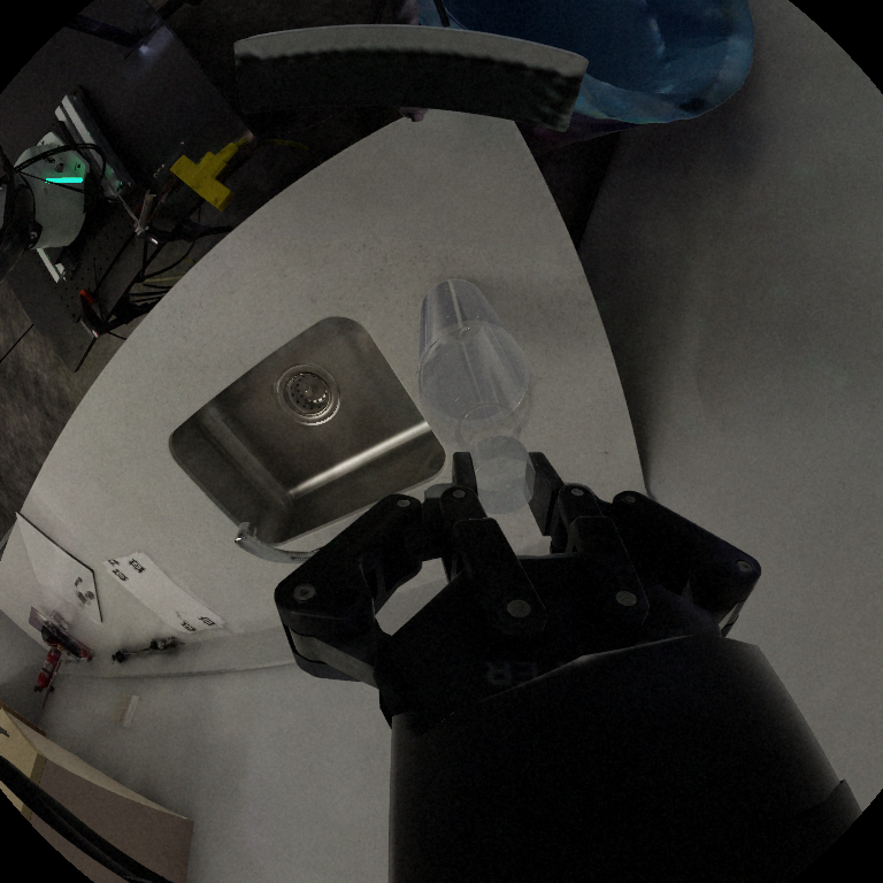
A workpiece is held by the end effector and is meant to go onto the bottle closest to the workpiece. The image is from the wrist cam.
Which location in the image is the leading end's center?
(497, 464)

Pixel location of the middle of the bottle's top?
(488, 432)

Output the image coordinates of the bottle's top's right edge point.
(521, 424)

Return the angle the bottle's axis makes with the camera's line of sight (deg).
33 deg

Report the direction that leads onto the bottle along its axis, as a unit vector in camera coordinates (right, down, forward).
[-0.04, -0.54, 0.84]

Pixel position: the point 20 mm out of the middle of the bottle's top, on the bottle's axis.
(495, 456)

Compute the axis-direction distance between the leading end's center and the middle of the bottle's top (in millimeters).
21.9 mm

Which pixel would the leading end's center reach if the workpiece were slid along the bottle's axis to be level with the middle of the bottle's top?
(490, 438)

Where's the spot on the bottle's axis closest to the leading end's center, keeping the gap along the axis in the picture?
(495, 458)

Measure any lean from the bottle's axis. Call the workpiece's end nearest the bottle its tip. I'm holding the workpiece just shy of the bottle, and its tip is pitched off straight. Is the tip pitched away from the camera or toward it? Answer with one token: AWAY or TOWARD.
AWAY

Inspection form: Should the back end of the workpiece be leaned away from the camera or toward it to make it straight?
The back end should be leaned 3° away from the camera.

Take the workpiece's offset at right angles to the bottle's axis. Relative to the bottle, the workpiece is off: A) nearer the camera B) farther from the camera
B

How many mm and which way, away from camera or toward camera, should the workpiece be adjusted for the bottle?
3.5 mm toward the camera.
